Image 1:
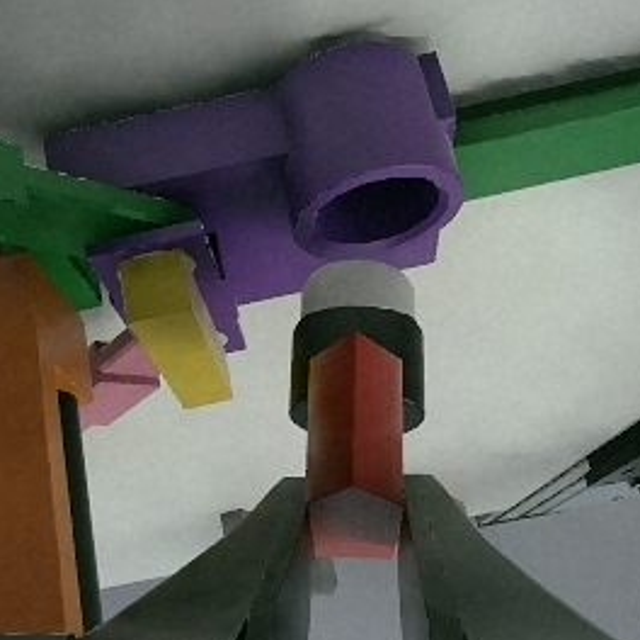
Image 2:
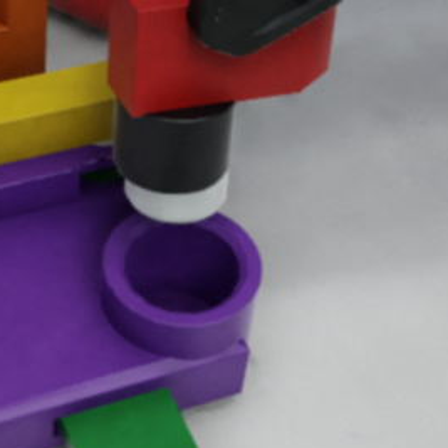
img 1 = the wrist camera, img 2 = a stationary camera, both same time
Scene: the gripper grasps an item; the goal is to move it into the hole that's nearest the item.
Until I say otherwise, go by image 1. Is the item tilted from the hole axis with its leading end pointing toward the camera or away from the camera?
away

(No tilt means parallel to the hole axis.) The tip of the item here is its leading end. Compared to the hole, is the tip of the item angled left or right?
Right.

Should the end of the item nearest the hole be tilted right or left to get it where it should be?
left
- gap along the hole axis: 12.7 mm
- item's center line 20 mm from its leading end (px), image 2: (181, 114)
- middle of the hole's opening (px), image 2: (182, 262)
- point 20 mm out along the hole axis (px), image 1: (404, 311)
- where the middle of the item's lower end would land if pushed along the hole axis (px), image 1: (343, 225)
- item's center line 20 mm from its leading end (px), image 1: (357, 383)
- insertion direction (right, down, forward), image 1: [-0.20, -0.91, 0.36]

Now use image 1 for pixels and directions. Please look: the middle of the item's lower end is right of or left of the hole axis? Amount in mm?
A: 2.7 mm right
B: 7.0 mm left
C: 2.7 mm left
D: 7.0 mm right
B
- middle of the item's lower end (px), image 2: (175, 198)
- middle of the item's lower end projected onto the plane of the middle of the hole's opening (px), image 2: (170, 238)
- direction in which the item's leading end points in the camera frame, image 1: [0.04, -0.91, 0.42]
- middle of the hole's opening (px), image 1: (378, 218)
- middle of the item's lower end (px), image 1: (358, 284)

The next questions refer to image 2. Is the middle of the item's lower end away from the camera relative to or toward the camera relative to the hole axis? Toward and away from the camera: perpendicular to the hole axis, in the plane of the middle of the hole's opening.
away

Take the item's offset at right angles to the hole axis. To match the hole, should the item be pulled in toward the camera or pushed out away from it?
Pulled in

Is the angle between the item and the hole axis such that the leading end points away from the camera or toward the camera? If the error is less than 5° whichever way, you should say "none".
toward

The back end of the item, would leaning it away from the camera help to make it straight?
No
